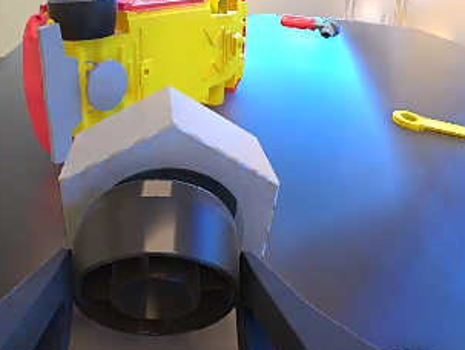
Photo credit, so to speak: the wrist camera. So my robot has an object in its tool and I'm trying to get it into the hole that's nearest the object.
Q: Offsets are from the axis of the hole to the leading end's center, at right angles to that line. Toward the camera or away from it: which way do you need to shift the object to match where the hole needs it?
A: Away
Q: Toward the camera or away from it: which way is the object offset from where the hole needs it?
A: Toward
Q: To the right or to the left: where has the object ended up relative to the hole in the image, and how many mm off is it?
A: To the left, 4 mm
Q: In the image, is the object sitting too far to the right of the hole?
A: No
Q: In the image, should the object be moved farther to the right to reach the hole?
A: Yes
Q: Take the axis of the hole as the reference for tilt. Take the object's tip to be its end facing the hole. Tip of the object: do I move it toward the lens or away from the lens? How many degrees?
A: Away from the lens, 11°
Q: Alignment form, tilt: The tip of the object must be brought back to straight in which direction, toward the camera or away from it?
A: The tip must be brought back 11° away from the camera.
